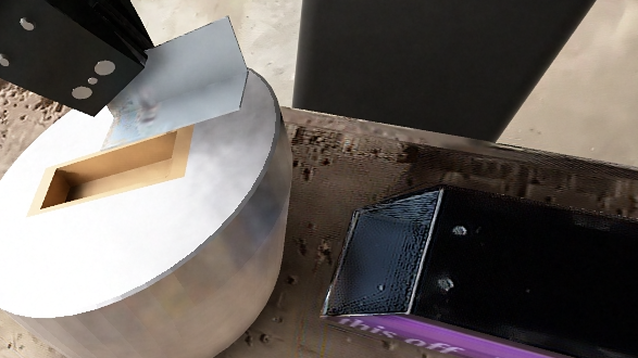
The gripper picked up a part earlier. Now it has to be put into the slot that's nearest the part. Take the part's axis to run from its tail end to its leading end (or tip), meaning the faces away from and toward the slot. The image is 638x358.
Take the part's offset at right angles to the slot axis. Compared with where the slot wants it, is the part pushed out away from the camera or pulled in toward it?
Pulled in
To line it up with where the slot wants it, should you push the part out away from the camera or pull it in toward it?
Push out
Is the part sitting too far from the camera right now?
No
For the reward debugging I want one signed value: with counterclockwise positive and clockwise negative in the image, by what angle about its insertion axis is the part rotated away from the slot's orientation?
-4.3°
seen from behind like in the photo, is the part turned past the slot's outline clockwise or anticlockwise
clockwise
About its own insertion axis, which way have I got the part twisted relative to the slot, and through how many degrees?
Clockwise, through 4.3 degrees.
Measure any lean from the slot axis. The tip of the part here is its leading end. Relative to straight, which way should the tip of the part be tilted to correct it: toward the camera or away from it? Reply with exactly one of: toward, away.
away
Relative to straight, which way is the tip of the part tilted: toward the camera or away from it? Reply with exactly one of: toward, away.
toward
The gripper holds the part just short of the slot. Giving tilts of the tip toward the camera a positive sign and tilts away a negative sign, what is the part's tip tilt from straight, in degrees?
+1.8°
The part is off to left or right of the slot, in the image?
Right
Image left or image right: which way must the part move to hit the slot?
Image left
